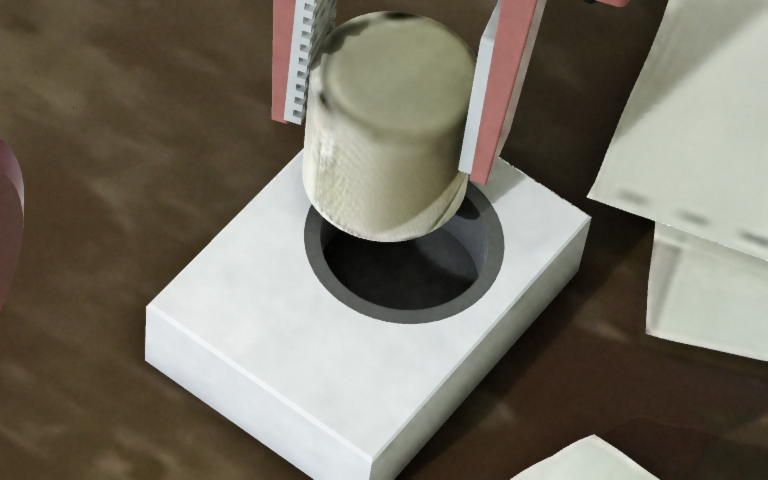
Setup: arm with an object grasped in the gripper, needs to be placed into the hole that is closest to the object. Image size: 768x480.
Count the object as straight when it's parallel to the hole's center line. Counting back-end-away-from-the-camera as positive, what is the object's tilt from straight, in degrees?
3 degrees

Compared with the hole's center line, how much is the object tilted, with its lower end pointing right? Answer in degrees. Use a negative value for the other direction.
+1

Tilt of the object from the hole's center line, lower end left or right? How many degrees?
Right, 1°

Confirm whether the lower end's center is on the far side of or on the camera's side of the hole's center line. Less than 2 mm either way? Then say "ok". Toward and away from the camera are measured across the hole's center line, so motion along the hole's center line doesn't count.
Far side

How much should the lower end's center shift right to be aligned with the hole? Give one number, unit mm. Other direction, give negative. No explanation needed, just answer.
+6.6

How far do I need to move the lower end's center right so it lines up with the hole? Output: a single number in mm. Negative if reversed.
+6.6
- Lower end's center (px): [384, 179]
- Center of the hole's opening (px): [404, 239]
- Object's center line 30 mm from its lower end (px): [394, 95]
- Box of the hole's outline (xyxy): [320, 170, 488, 310]
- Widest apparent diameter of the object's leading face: 165 px
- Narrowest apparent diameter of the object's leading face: 128 px
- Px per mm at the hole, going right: 4.4
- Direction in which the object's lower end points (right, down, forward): [-0.07, 0.60, 0.80]
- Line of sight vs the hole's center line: 35°
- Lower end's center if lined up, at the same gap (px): [406, 225]
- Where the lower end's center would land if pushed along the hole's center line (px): [382, 193]
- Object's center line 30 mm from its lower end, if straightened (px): [395, 100]
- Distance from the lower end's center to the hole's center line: 13.6 mm
